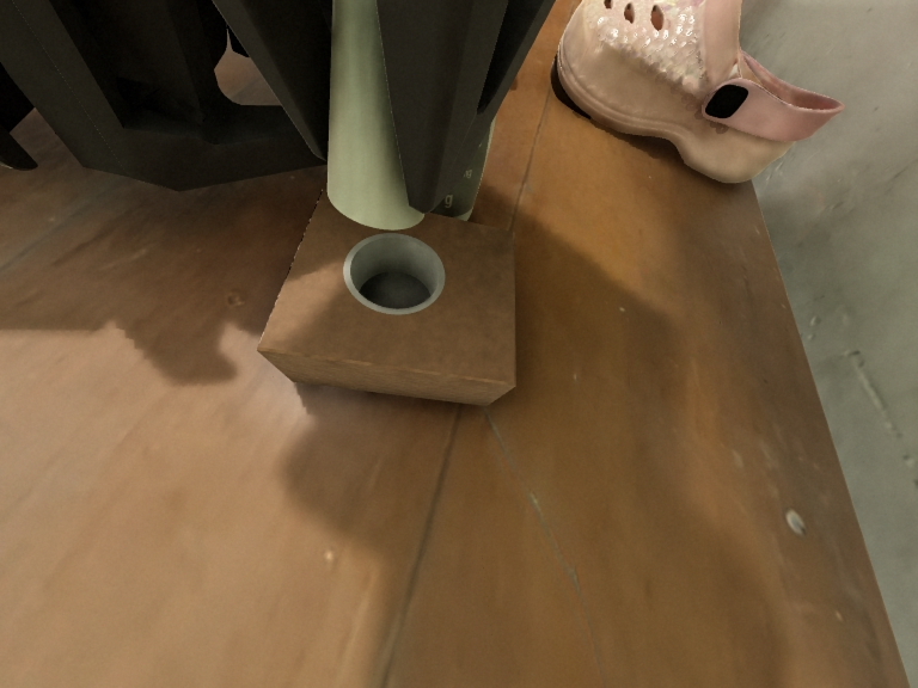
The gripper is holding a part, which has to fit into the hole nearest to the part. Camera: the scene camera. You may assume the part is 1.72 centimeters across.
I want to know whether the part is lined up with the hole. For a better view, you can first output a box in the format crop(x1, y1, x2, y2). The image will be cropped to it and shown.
crop(110, 0, 490, 380)
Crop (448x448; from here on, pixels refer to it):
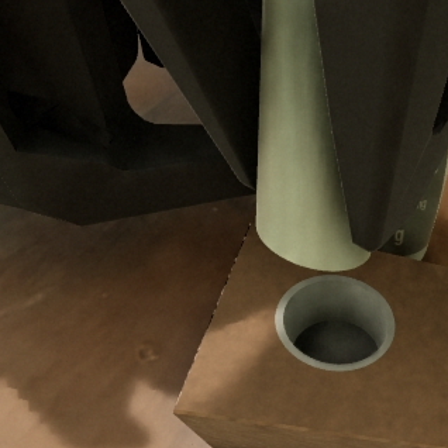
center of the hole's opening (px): (337, 319)
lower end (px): (316, 237)
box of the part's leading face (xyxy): [256, 207, 370, 272]
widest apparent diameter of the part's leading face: 118 px
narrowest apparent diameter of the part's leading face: 59 px
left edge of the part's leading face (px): (256, 225)
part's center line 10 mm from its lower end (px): (322, 166)
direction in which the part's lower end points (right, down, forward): [-0.30, 0.57, 0.77]
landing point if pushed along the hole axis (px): (321, 328)
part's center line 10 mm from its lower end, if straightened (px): (313, 172)
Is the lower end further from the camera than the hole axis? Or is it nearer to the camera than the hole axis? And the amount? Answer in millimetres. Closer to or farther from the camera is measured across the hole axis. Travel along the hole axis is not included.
2.6 mm nearer
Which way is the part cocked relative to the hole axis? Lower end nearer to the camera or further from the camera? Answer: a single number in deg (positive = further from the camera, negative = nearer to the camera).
-11
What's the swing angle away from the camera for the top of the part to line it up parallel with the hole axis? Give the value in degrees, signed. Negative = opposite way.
-11
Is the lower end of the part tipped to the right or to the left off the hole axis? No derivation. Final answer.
left
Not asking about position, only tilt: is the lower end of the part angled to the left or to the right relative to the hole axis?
left
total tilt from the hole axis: 13°
